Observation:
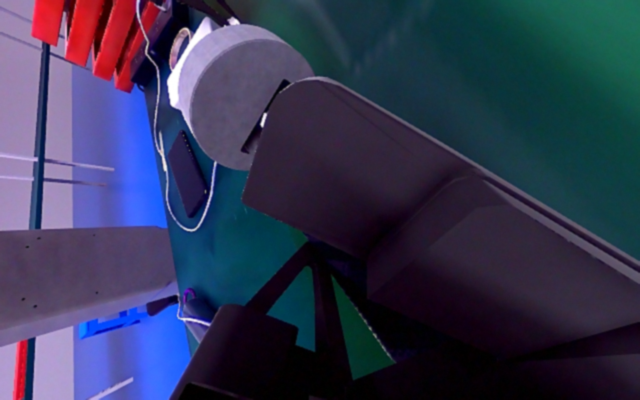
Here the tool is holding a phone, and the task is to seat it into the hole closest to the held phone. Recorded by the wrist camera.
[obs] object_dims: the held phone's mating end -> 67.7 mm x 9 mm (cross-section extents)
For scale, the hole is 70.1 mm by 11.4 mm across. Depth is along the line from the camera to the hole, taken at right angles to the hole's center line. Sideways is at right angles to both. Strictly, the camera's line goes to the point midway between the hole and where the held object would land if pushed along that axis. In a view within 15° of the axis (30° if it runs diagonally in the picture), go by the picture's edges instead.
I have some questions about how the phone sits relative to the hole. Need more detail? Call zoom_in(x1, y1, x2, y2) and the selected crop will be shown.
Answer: zoom_in(190, 30, 370, 210)
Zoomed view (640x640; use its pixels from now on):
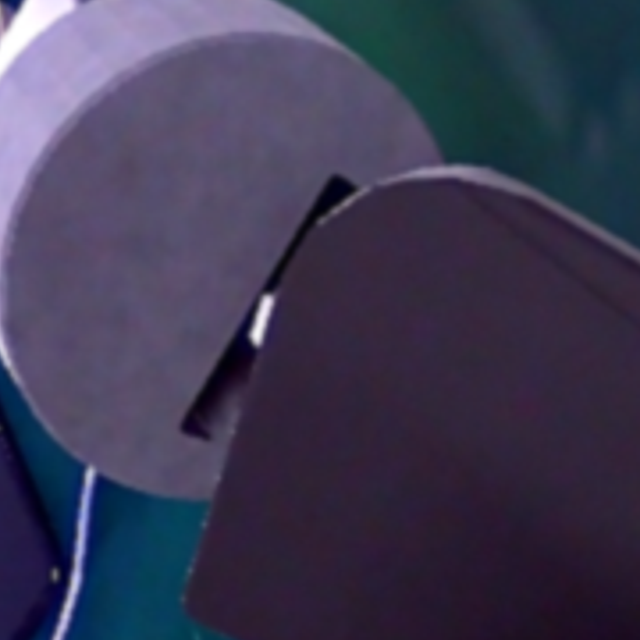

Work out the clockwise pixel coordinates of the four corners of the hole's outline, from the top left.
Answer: (334, 169), (369, 198), (214, 442), (175, 431)

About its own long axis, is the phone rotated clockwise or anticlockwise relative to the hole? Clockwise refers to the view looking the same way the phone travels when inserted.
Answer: Anticlockwise

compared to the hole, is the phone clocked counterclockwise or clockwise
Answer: counterclockwise

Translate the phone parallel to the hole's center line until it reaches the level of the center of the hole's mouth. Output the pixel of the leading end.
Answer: (257, 305)

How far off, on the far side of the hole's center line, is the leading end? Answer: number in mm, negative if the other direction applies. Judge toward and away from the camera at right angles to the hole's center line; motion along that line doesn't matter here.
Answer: -5

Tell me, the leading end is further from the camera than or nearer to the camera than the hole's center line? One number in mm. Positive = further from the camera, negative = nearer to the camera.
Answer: -5

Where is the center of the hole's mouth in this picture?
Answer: (268, 319)

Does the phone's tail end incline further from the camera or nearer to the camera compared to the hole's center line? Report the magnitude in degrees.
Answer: Nearer, 1°

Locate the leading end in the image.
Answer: (266, 316)

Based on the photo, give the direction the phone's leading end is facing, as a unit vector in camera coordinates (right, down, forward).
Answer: [-0.57, -0.70, 0.43]
